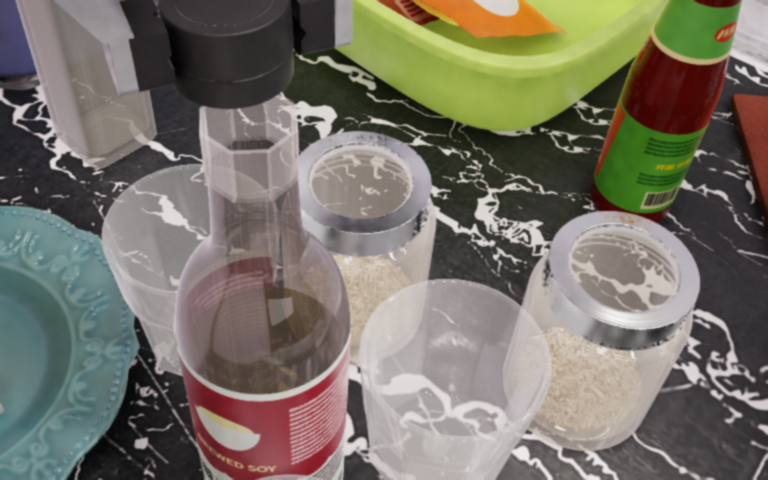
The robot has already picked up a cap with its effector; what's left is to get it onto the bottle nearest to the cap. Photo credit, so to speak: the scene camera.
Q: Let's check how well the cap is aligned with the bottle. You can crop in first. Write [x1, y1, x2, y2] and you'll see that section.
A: [110, 0, 360, 250]
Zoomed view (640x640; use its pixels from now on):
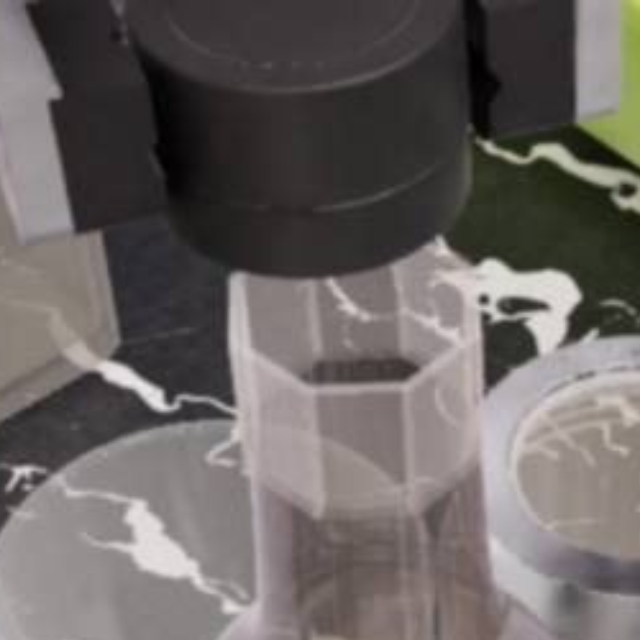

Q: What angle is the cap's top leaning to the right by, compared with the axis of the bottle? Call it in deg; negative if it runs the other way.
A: -1

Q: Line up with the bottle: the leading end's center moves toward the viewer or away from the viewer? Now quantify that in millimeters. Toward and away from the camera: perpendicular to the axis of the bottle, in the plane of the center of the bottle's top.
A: toward, 3.6 mm

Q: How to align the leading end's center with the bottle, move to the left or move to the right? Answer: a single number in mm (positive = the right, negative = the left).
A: 3.2

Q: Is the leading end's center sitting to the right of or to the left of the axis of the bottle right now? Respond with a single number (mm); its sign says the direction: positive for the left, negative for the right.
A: 3.2
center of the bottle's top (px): (355, 306)
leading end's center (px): (315, 184)
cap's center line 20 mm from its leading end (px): (295, 19)
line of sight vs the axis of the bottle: 48°
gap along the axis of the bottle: 14.4 mm
